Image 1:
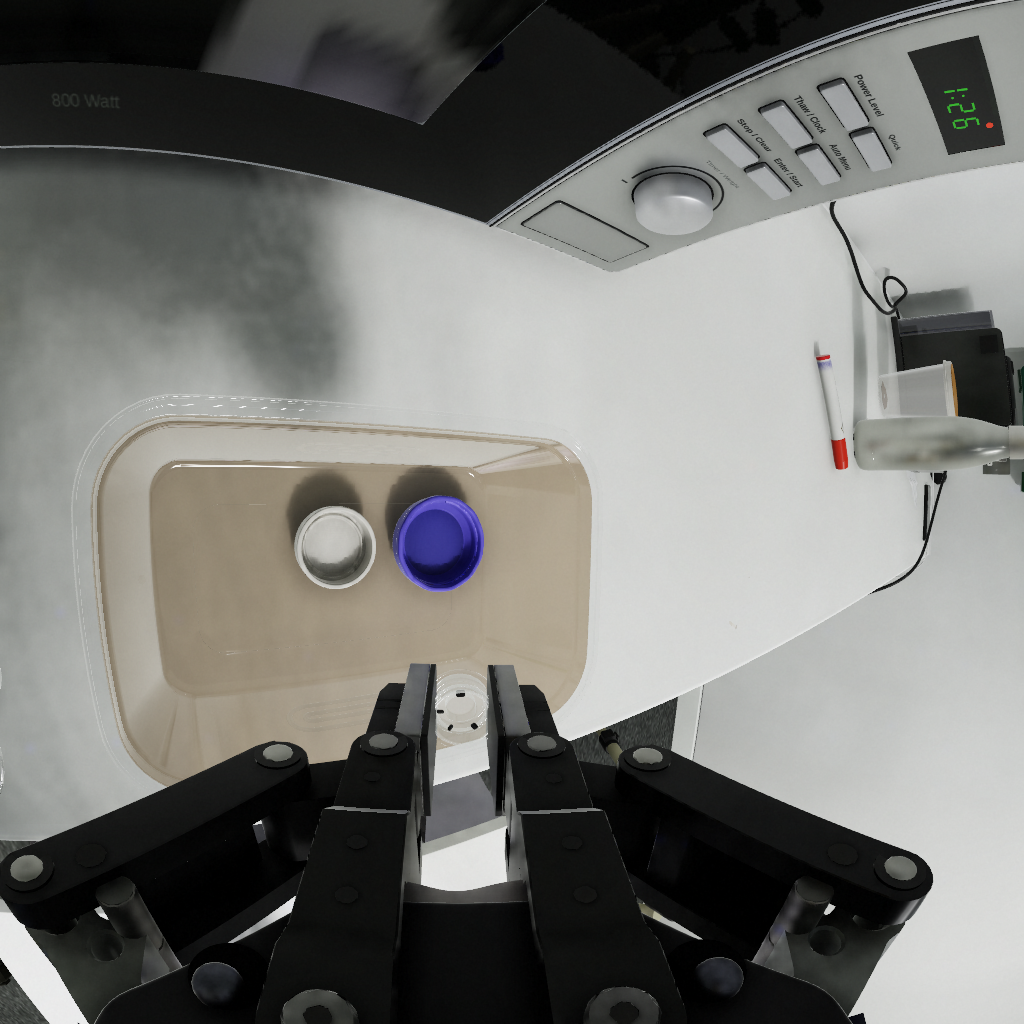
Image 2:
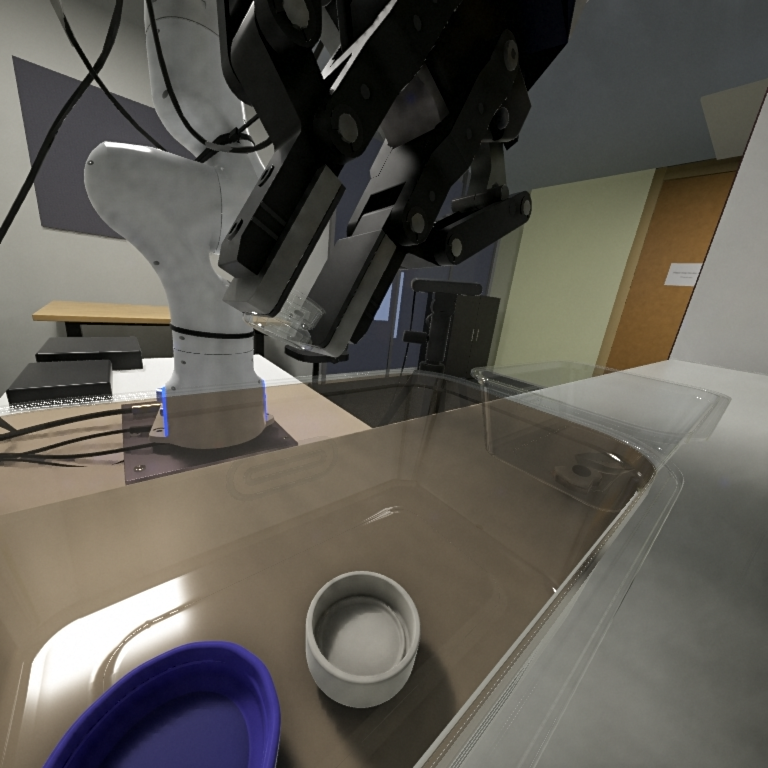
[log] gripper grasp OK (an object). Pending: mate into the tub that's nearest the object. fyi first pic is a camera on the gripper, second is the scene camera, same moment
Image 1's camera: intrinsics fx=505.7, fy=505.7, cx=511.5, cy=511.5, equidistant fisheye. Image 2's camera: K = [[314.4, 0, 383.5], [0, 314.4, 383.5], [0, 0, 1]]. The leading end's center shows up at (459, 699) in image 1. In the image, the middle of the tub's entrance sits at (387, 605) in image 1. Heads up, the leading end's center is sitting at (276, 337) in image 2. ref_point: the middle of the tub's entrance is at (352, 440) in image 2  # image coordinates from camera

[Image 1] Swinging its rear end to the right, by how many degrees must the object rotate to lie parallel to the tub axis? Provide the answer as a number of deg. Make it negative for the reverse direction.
26.5

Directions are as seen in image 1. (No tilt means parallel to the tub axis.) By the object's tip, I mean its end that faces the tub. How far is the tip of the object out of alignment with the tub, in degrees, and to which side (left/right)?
26.5 degrees, right

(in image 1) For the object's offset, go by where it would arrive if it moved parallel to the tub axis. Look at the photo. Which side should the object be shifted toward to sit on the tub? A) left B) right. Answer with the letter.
A

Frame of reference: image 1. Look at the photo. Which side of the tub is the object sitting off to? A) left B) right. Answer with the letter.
B

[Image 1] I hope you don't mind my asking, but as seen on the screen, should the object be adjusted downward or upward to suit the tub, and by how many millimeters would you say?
Upward, 23.3 mm

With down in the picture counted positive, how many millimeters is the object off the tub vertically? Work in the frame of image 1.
23.3 mm

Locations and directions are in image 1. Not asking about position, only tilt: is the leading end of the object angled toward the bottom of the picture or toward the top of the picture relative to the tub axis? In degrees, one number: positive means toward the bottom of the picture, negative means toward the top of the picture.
-2.4

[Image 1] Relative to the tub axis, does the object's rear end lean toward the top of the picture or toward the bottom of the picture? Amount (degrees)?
down, 2.4°

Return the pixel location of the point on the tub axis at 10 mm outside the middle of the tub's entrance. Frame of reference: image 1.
(401, 612)

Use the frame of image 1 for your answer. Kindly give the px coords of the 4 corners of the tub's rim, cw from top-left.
(94, 413), (594, 443), (586, 706), (137, 802)

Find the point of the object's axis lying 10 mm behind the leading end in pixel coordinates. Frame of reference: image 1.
(462, 716)

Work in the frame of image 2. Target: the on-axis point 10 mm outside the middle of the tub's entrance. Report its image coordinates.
(355, 403)

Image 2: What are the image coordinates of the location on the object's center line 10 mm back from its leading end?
(292, 304)

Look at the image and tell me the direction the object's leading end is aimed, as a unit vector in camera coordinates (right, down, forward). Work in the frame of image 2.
[-0.41, 0.91, -0.07]

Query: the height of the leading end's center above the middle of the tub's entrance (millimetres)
22.4 mm

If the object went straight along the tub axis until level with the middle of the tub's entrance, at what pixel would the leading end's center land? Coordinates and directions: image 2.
(275, 415)

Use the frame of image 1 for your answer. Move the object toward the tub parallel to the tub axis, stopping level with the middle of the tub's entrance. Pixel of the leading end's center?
(423, 674)
